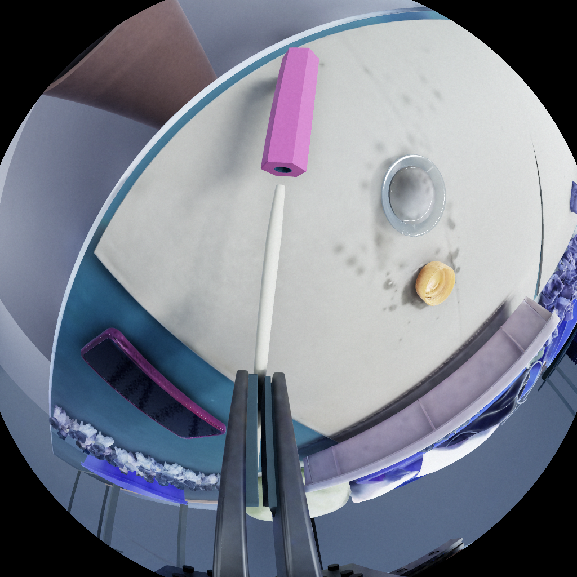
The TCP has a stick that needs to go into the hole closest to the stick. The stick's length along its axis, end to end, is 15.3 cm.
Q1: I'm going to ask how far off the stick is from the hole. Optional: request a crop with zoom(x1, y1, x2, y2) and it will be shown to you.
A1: zoom(220, 130, 340, 250)
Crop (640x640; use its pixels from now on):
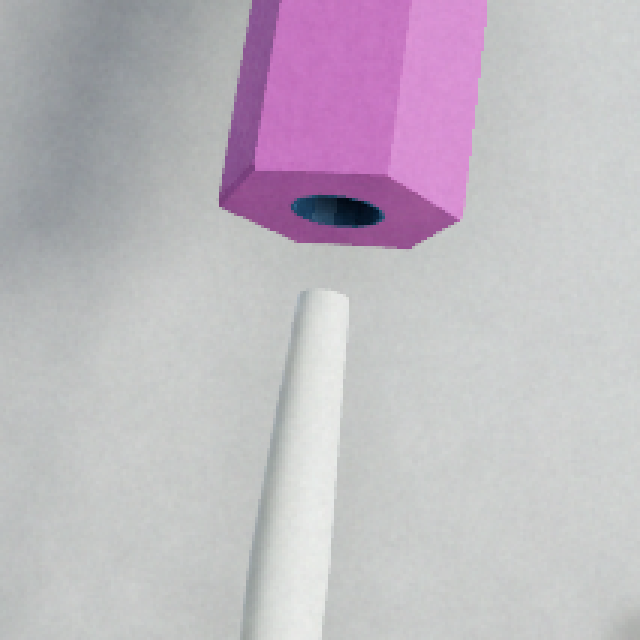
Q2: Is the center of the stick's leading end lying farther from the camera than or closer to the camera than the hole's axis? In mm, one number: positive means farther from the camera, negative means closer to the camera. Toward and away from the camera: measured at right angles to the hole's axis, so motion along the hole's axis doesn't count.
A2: 0.4
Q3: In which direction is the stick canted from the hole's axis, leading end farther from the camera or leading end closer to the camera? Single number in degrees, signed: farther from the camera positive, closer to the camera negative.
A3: 5
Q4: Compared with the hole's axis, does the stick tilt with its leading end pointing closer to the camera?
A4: no
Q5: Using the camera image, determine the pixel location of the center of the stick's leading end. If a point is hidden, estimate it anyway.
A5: [324, 293]
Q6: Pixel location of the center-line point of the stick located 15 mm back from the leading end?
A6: [294, 517]
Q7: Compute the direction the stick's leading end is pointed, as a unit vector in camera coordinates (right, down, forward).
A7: [0.12, -0.99, -0.10]
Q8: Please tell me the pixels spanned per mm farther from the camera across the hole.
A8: 5.2
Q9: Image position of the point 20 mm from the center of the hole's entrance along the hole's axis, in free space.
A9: [299, 509]
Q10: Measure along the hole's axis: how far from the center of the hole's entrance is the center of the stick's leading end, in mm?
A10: 5.6 mm
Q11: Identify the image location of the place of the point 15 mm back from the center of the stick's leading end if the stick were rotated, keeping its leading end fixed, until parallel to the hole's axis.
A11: [295, 519]
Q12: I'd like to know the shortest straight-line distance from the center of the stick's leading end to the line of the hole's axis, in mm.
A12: 0.4 mm
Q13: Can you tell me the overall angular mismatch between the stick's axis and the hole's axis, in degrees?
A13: 5 deg
